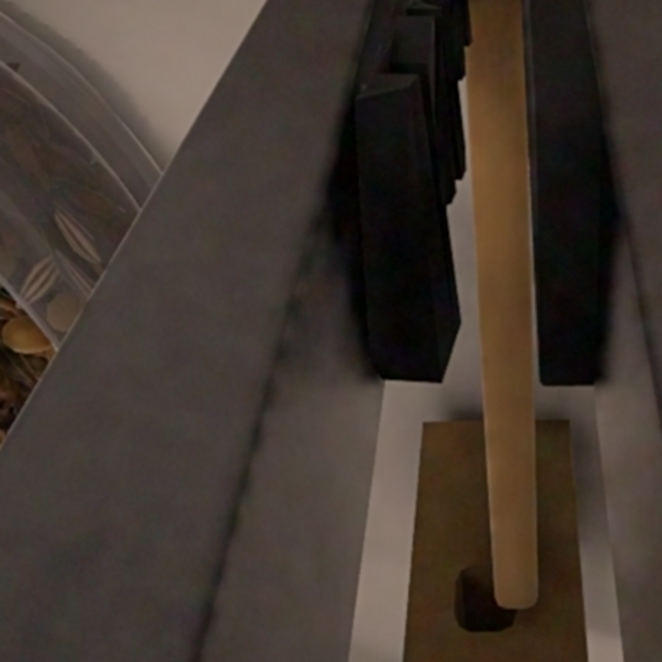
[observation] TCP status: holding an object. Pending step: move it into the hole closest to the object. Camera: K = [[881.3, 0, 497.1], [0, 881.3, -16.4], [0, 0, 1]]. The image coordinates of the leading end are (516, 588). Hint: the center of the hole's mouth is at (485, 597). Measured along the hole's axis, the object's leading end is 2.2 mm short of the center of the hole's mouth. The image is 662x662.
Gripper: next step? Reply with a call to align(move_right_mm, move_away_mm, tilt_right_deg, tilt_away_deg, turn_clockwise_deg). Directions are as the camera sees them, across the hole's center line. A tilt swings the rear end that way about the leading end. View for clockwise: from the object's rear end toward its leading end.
align(-5.1, 0.1, 0, 1, 0)
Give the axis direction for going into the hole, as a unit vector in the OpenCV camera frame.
[0.03, 0.89, 0.46]
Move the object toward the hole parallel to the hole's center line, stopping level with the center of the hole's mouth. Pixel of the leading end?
(516, 596)
